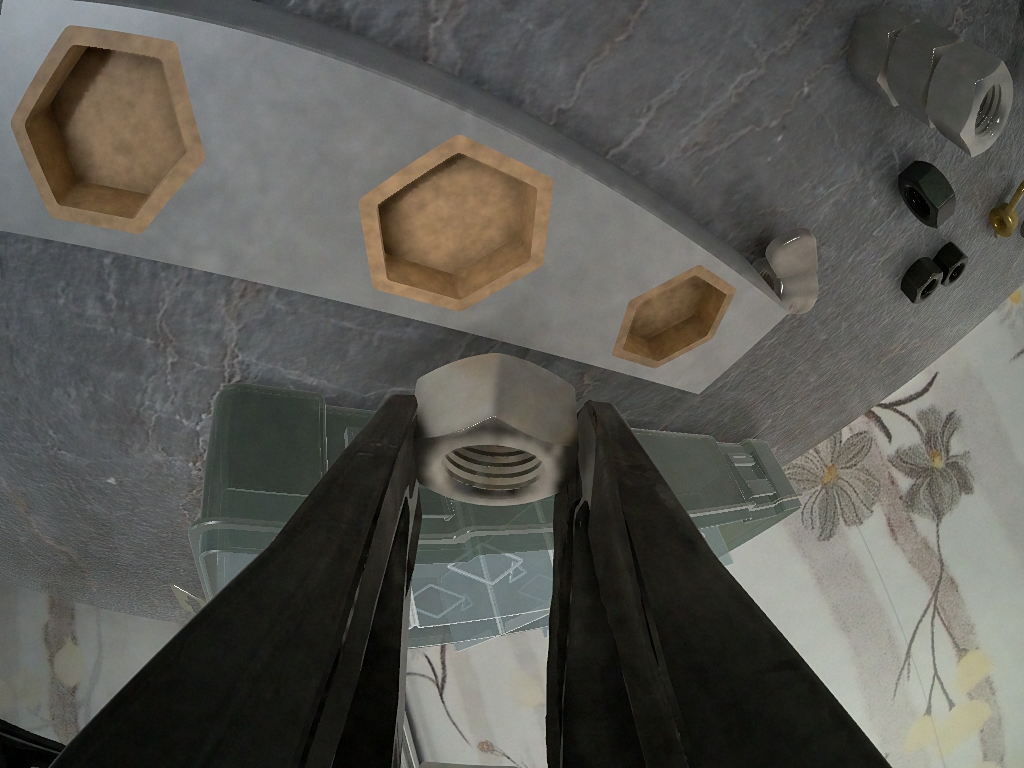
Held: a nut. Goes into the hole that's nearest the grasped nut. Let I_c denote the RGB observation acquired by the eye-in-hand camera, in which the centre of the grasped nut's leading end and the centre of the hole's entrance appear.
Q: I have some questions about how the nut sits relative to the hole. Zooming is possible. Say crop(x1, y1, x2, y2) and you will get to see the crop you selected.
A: crop(150, 0, 680, 530)
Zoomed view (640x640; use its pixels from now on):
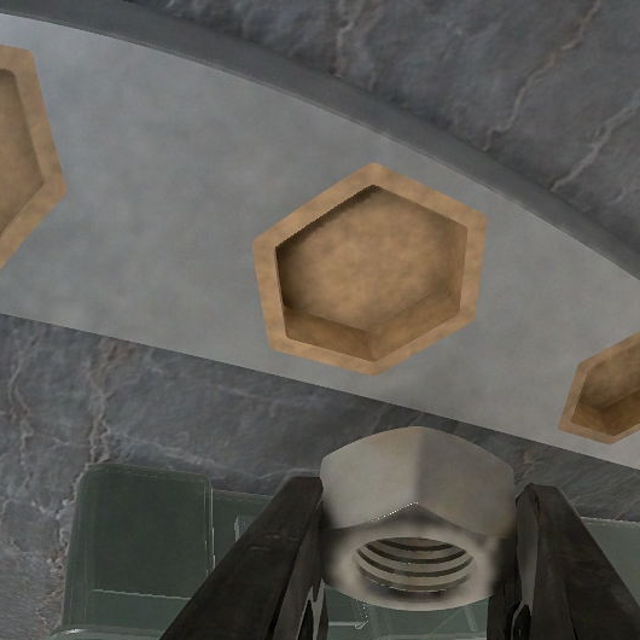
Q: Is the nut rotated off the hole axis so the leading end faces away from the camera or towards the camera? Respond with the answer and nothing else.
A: away
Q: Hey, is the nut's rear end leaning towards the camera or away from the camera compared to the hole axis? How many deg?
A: towards, 4°
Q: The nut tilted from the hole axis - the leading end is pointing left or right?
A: right
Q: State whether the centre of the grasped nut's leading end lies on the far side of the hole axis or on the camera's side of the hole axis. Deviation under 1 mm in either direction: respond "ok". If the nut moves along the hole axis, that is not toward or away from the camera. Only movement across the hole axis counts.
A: far side
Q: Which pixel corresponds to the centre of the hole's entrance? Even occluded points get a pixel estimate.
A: (373, 282)
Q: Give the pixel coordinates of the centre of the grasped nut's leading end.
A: (416, 486)
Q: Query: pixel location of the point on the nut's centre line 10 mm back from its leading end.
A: (413, 552)
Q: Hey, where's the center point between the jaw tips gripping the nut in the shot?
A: (414, 521)
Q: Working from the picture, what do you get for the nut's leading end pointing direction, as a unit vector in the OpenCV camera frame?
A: [0.02, -0.79, 0.62]
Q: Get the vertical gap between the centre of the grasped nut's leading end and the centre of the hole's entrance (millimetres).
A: 21.3 mm
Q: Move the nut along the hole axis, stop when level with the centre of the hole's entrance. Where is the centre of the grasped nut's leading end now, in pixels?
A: (385, 377)
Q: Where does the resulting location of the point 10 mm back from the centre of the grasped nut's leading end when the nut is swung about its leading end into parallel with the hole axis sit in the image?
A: (435, 551)
